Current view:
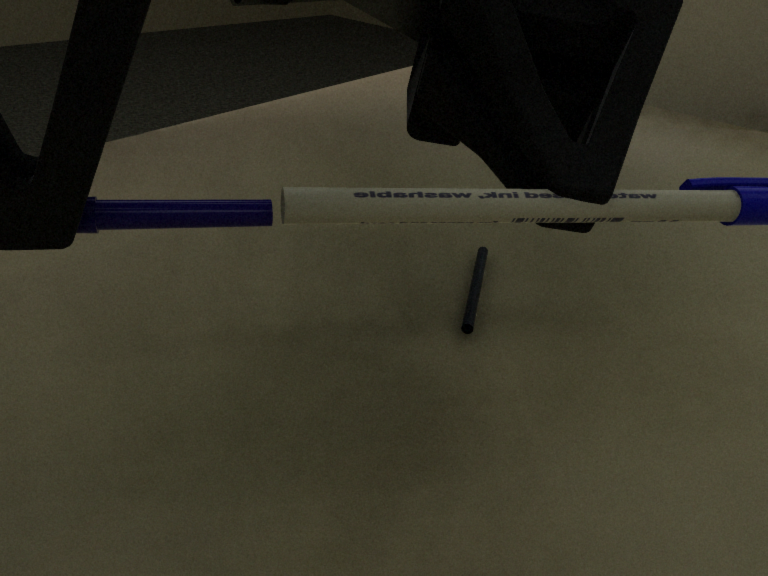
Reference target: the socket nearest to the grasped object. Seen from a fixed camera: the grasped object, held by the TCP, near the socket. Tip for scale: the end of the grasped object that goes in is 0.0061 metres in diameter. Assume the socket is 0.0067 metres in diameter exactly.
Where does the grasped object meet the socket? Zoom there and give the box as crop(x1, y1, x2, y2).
crop(130, 140, 310, 320)
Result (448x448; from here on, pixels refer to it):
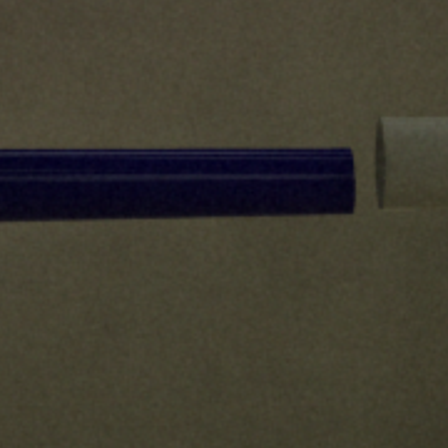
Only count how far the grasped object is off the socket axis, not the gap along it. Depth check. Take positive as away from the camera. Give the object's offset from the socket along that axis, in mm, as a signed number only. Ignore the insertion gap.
+3.1
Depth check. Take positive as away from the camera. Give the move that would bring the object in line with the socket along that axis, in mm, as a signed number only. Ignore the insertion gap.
-3.1
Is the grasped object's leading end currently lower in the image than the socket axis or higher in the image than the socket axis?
lower
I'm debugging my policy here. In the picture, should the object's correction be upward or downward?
Upward
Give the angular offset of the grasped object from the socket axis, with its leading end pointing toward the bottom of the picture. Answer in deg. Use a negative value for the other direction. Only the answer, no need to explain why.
-1
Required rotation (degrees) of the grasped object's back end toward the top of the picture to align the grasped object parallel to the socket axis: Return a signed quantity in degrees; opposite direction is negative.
1
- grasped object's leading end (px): x=351, y=181
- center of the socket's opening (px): x=380, y=164
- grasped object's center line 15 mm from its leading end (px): x=179, y=183
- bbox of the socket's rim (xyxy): [375, 125, 384, 202]
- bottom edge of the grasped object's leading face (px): x=352, y=214
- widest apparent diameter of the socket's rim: 77 px
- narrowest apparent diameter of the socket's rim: 9 px
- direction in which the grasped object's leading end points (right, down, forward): [0.97, -0.04, 0.26]
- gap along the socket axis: 2.2 mm
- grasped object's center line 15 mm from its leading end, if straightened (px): x=179, y=181
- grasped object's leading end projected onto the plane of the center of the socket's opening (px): x=376, y=181
